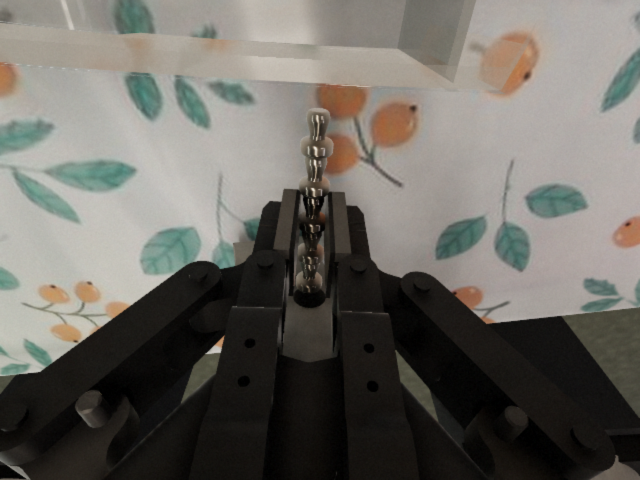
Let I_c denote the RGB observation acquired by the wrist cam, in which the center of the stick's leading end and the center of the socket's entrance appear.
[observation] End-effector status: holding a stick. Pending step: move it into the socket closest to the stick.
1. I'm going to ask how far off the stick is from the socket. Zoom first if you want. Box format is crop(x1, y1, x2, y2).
crop(250, 200, 390, 340)
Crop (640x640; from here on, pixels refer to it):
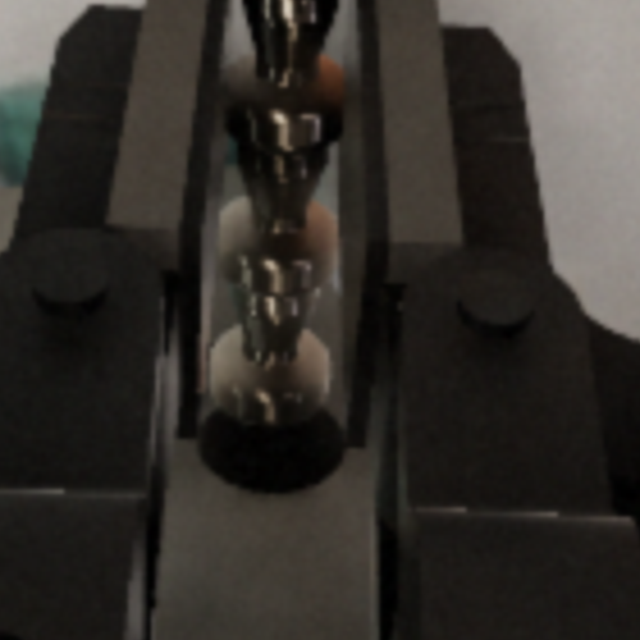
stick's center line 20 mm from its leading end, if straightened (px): (274, 230)
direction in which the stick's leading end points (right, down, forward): [-0.06, 0.83, 0.55]

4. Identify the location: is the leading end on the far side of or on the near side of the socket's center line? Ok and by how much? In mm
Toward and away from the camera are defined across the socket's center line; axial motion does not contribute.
5.3 mm to the far side
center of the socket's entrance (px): (271, 441)

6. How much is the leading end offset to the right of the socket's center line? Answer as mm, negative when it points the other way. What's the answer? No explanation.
-0.6
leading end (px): (268, 394)
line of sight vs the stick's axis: 49 degrees
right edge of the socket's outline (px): (346, 444)
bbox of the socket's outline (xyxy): [197, 393, 345, 493]
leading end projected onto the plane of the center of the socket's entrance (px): (267, 405)

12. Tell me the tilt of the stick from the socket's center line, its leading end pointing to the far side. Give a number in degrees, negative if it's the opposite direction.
0
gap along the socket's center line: 1.4 mm
